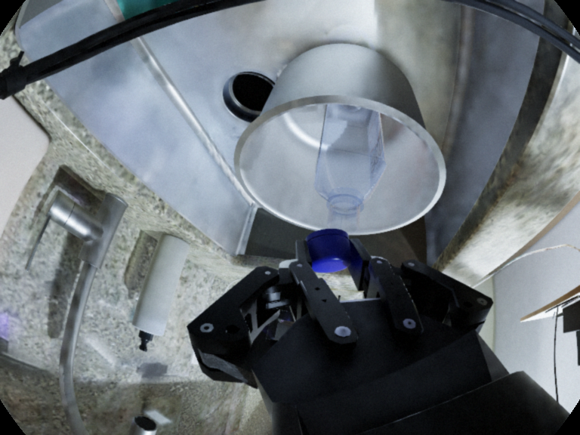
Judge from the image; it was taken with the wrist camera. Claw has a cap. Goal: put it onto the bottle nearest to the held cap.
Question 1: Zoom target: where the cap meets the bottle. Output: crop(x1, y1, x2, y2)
crop(260, 190, 380, 310)
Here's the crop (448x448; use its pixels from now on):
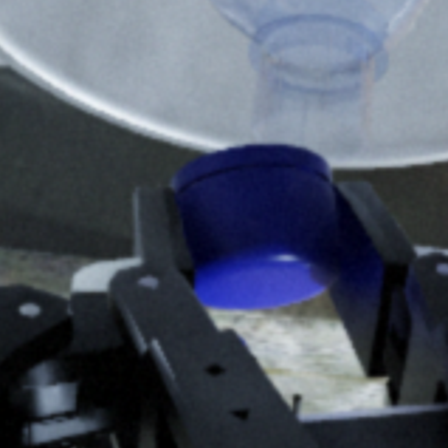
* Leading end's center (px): (250, 182)
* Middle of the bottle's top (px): (311, 139)
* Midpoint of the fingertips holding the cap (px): (250, 226)
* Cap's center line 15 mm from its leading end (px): (258, 254)
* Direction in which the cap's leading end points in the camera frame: [-0.03, -0.86, 0.51]

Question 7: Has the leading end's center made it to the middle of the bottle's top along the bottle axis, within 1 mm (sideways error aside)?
No
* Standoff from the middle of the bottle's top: 16.1 mm
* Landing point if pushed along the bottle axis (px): (260, 109)

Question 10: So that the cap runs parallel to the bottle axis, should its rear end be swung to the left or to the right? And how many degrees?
13 degrees left

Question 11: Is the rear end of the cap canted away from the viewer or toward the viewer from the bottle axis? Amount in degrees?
2 degrees toward

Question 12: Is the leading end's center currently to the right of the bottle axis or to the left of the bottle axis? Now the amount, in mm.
11.2 mm left

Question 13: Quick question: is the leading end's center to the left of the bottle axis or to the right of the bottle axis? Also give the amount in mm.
11.2 mm left

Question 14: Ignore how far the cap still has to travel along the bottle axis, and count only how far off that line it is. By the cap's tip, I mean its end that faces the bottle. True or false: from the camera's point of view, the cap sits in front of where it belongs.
True
